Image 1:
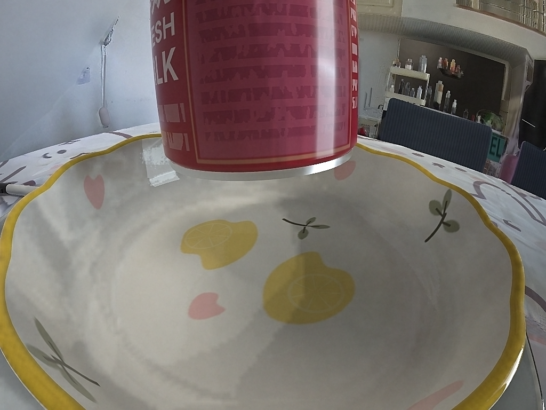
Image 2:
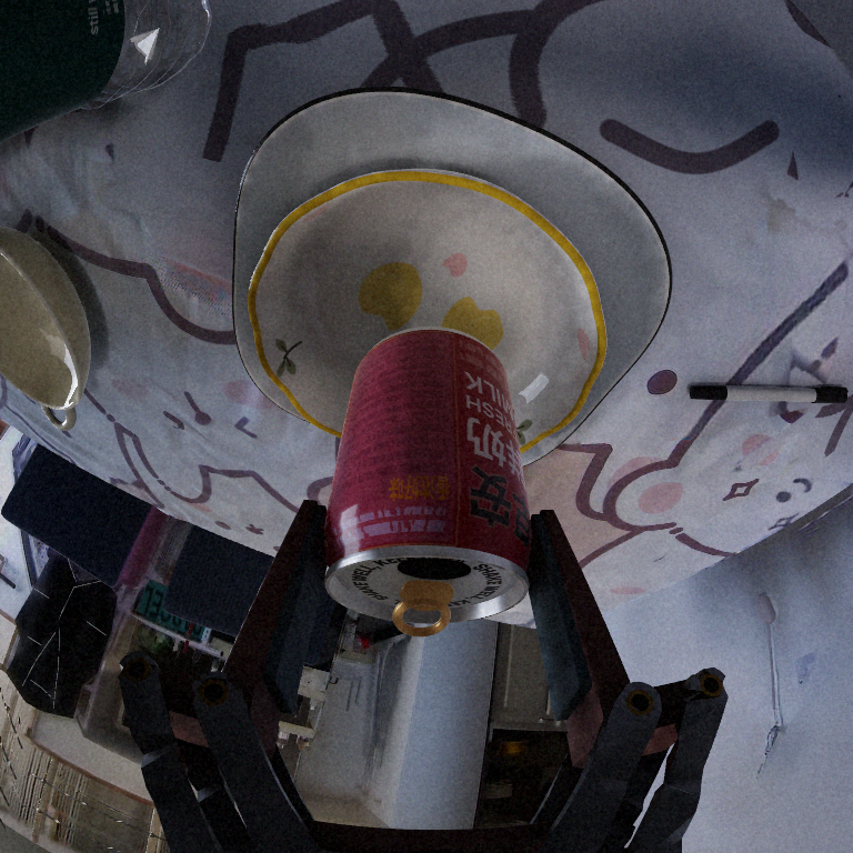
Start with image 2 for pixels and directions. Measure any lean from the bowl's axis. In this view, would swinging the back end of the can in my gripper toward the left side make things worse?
No
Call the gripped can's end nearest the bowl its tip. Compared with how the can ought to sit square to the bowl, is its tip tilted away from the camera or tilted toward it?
Away from the camera
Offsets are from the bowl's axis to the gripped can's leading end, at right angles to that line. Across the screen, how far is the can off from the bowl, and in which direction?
8 mm to the right
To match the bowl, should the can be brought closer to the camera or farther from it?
Closer
